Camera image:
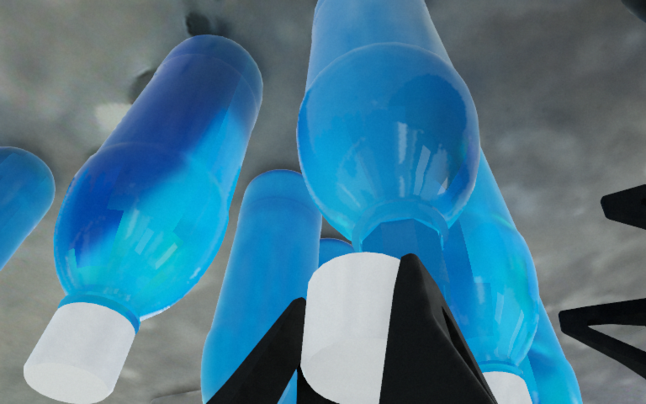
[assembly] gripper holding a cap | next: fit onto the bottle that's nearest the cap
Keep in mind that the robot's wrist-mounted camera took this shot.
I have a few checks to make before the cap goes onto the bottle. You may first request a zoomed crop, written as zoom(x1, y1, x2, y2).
zoom(210, 84, 530, 404)
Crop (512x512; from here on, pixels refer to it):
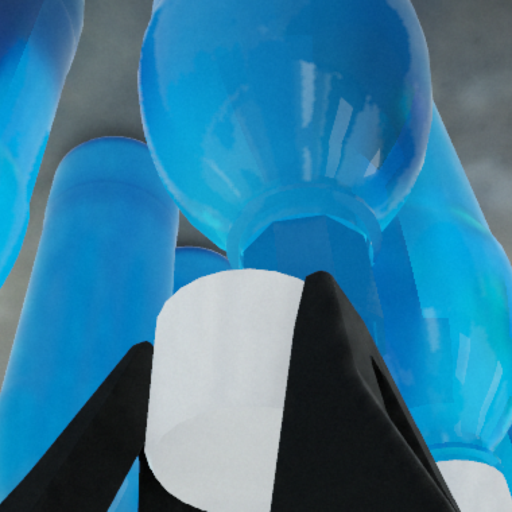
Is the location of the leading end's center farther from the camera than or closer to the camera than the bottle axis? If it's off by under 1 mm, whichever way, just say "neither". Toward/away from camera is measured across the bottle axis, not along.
Closer
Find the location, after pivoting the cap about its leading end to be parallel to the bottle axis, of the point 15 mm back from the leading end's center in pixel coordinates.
(251, 413)
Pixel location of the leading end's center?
(247, 334)
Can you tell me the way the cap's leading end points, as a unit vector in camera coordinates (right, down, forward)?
[0.04, -0.62, 0.79]
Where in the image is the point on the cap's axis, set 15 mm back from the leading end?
(249, 411)
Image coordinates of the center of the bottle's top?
(317, 344)
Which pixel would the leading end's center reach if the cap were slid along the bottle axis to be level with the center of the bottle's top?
(246, 314)
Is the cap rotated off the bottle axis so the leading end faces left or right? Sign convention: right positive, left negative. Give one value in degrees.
1
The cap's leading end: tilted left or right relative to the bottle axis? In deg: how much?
1 degree right
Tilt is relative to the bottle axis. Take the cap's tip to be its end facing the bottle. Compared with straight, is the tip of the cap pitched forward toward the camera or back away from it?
The tip is pitched back away from the camera.
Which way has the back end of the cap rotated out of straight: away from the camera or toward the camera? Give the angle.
Toward the camera, 2°
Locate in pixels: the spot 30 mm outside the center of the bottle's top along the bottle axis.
(340, 509)
